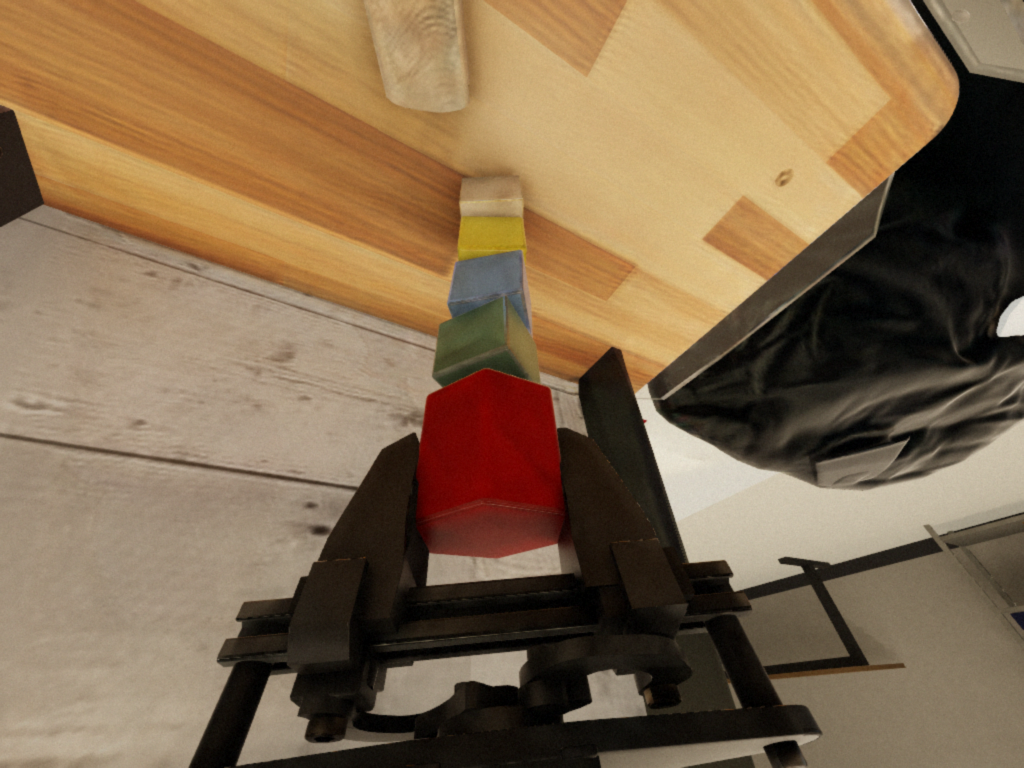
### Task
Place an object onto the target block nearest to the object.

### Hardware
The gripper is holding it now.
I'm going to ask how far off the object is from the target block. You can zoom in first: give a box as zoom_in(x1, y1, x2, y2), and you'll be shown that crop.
zoom_in(340, 290, 640, 590)
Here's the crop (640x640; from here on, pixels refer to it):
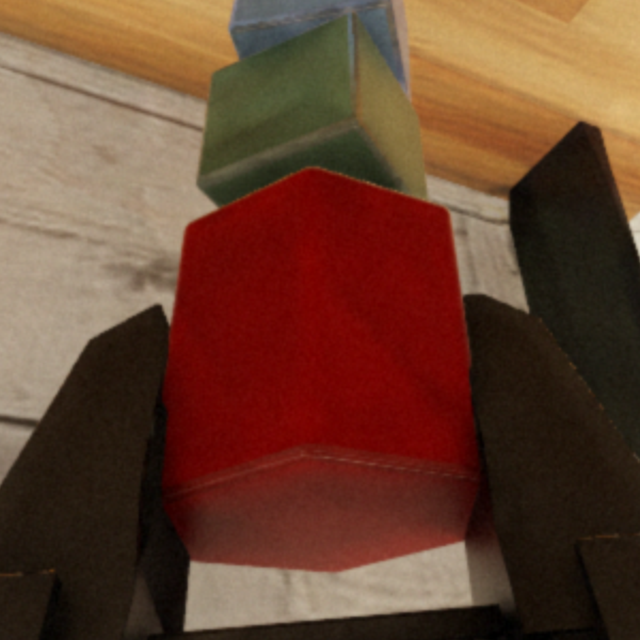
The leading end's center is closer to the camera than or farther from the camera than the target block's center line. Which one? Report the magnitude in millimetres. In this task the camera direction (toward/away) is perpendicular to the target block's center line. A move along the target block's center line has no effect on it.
closer, 2.8 mm
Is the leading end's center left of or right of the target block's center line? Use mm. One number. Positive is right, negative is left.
0.4
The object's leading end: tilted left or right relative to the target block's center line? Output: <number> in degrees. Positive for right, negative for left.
0
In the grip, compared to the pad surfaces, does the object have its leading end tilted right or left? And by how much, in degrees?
right, 1°
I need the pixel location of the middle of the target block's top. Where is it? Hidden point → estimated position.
x=318, y=209
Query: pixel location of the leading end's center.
x=322, y=257
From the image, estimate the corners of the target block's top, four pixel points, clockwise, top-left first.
x=191, y=188, x=360, y=119, x=434, y=228, x=285, y=280
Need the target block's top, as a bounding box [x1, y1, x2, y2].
[191, 119, 434, 280]
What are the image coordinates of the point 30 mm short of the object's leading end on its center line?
x=331, y=448
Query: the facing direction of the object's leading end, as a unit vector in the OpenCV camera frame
[-0.07, -0.76, 0.65]
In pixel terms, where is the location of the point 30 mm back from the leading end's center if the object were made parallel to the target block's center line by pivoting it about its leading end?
x=329, y=446
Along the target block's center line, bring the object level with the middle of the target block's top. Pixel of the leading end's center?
x=320, y=197
